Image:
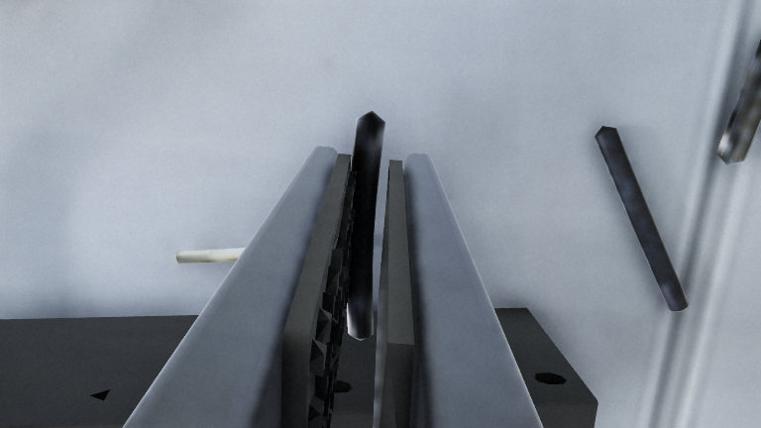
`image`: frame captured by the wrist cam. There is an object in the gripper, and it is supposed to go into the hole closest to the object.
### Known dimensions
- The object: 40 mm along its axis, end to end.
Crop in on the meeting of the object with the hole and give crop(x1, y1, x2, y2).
crop(230, 88, 570, 428)
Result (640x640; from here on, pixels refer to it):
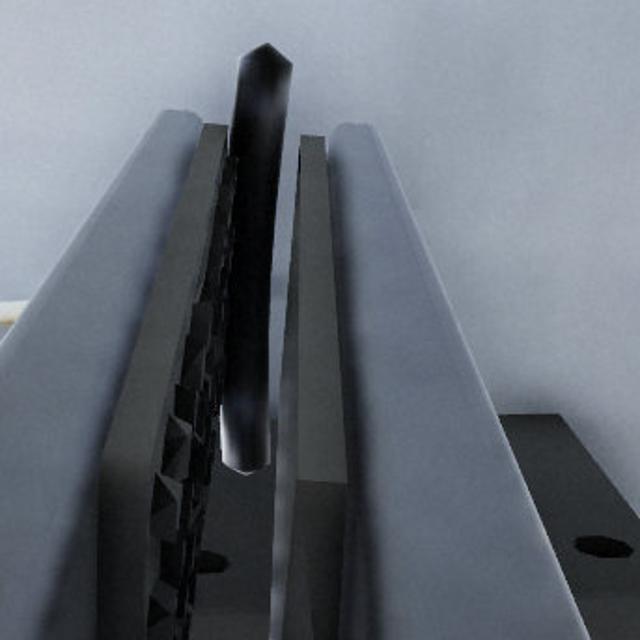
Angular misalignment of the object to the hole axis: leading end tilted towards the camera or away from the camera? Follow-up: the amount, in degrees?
2° away
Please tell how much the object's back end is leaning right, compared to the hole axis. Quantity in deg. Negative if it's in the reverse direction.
1
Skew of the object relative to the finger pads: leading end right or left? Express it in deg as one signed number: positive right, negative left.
1
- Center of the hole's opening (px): (199, 561)
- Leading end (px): (244, 475)
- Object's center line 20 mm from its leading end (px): (253, 273)
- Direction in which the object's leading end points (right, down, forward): [-0.05, 0.94, 0.34]
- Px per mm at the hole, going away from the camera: 6.3
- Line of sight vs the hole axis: 55°
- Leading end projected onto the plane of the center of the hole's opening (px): (242, 561)
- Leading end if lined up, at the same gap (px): (199, 475)
